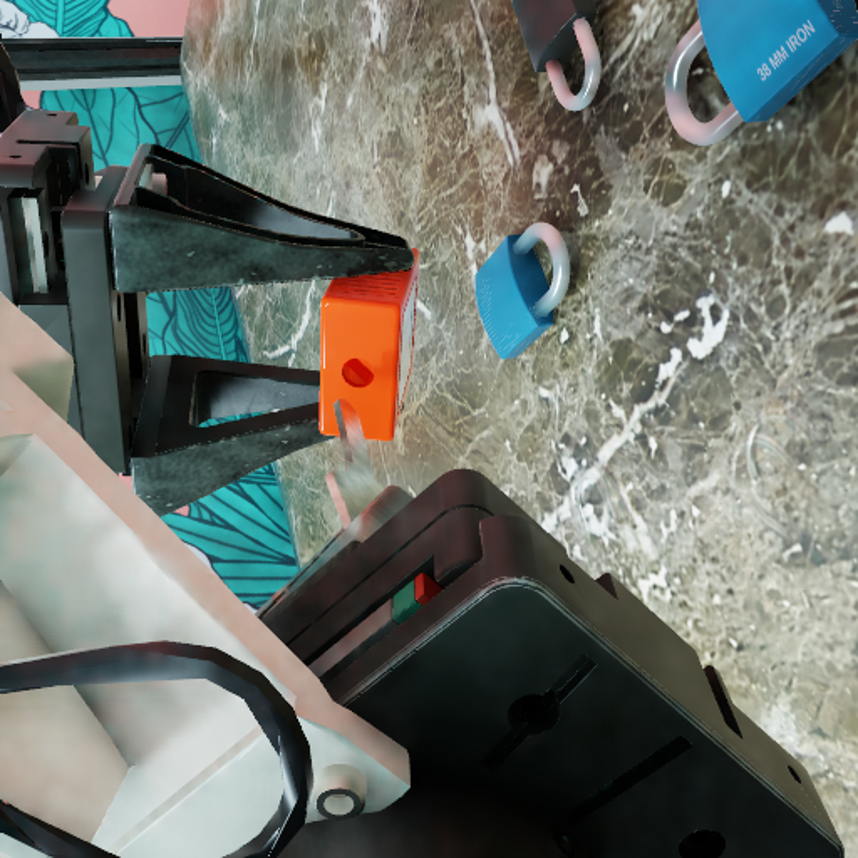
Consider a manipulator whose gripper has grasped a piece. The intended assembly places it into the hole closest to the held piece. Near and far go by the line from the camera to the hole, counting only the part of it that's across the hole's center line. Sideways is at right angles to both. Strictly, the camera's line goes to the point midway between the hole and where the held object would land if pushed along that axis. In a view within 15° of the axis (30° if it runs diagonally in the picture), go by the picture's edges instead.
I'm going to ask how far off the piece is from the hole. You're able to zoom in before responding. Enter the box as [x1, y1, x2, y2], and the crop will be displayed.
[250, 330, 420, 500]
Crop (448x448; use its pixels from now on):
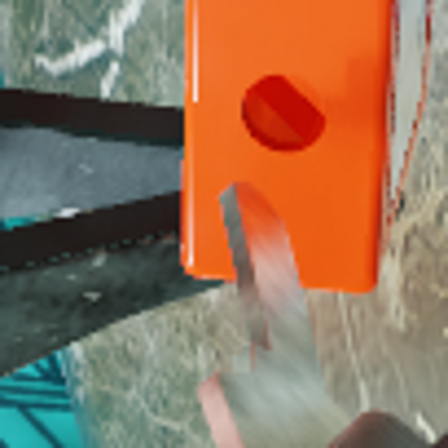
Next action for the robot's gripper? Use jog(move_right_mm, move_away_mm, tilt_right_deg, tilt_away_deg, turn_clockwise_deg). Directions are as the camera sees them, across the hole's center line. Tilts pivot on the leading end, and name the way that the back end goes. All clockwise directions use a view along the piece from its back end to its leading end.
jog(0.4, -3.4, -18, -1, 0)
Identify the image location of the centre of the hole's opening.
(283, 113)
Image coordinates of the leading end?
(248, 194)
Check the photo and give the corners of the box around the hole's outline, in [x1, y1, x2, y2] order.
[241, 73, 326, 152]
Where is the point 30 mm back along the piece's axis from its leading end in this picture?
(292, 390)
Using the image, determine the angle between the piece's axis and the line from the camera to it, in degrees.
34 degrees
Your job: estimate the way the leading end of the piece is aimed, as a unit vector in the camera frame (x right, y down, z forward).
[-0.19, -0.57, 0.80]
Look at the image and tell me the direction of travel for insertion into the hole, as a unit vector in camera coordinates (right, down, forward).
[0.10, -0.47, 0.88]
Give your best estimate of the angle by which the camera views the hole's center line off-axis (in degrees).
27 degrees
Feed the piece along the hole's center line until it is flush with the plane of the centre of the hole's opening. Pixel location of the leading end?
(268, 140)
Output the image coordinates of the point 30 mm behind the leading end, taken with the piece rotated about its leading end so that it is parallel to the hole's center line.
(186, 356)
